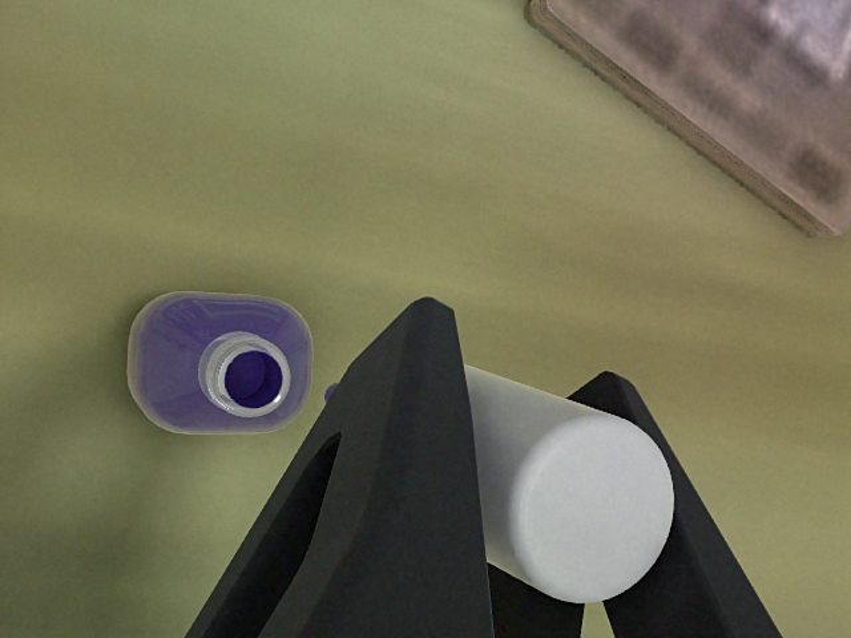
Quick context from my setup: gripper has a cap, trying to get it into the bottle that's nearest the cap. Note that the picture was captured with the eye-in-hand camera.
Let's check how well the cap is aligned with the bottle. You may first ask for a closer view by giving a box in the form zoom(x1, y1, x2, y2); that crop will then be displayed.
zoom(180, 250, 390, 460)
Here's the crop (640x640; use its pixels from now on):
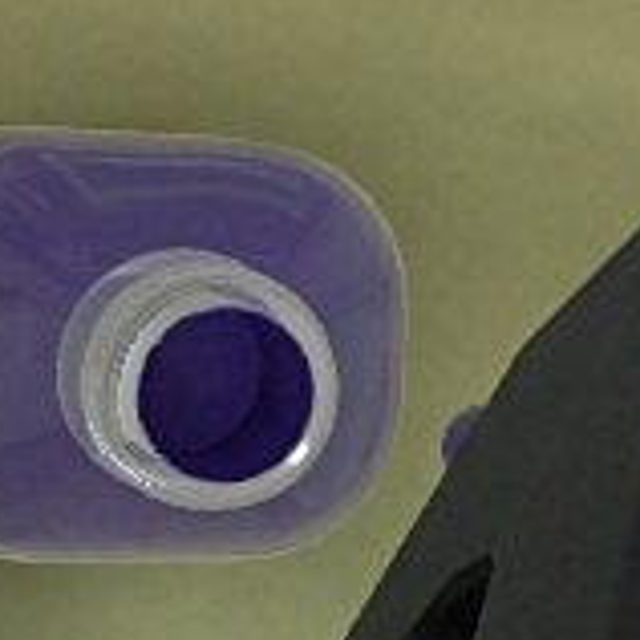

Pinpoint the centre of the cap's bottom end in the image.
(475, 443)

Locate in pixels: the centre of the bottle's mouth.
(226, 395)

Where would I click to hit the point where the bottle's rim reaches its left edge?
(138, 398)

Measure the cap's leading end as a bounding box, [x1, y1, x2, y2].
[433, 400, 516, 486]

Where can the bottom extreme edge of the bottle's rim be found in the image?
(227, 482)

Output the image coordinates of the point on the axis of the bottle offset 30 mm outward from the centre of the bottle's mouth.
(369, 471)

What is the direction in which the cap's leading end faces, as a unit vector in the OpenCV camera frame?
[-0.36, -0.05, 0.93]

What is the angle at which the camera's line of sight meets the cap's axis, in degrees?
18°

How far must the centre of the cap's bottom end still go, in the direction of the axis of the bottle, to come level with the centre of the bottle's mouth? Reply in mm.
Unclear when looking along the axis: roughly 10 to 27 mm. A side view would help.

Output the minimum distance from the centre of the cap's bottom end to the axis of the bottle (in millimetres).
6.4 mm
